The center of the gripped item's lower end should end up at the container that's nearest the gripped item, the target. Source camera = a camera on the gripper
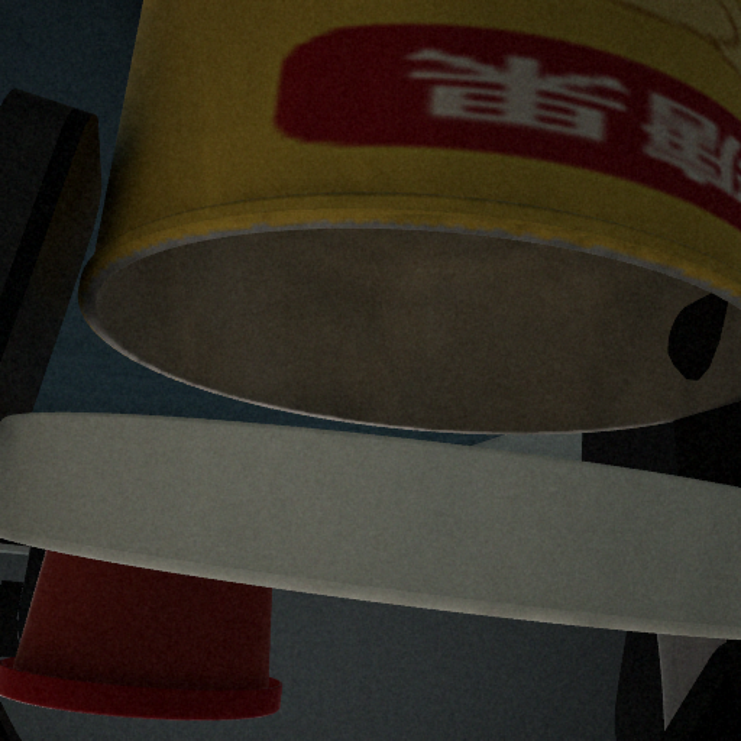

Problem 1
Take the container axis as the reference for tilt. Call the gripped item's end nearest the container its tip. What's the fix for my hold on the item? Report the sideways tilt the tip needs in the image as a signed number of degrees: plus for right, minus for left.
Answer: -2°

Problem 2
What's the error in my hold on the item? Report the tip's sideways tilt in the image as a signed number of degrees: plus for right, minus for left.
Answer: 2°

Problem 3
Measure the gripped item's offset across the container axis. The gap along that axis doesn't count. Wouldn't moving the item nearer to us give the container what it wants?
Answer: No

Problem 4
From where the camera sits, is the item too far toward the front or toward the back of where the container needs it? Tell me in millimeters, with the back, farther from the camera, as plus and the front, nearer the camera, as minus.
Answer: -4.8 mm

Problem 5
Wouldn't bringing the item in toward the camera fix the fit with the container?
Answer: No

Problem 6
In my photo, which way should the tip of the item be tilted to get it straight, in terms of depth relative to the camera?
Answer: Away from the camera
